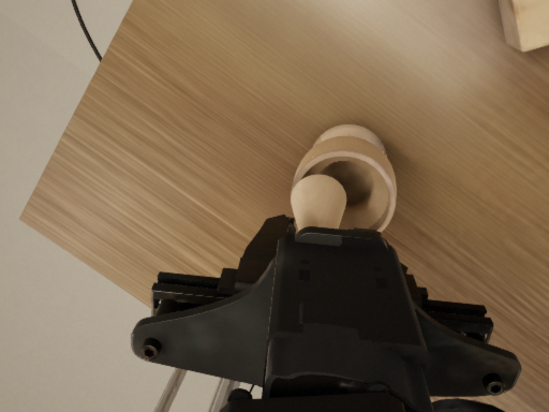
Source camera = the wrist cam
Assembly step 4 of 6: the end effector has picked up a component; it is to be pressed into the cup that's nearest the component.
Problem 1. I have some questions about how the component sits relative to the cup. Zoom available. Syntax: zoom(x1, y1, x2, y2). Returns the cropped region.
zoom(210, 80, 450, 320)
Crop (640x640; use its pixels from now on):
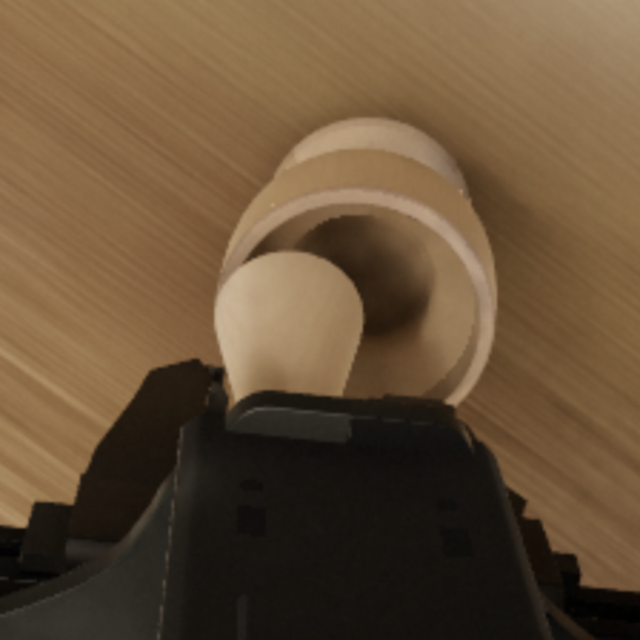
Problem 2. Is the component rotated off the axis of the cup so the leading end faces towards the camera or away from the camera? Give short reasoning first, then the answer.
Leading end at [288, 318]
20 mm back along its center line: [287, 376]
If it were straight, that would be at [277, 367]
The difference has a component of 7.5 px away from the camera
At about 5.82 px/mm, that's 7.5 / 5.82 = 1.3 mm
Its rear end leans asin(1.3 / 20) = 4° that way, so its leading end points towards the camera
Answer: Towards
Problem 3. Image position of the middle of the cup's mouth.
[352, 322]
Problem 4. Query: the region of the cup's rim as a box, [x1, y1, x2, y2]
[229, 203, 479, 433]
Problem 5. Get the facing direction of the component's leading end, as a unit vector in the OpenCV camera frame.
[0.08, -0.47, 0.88]
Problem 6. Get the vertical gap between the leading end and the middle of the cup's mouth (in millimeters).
3.6 mm
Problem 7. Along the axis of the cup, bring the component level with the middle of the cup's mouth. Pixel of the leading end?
[290, 310]
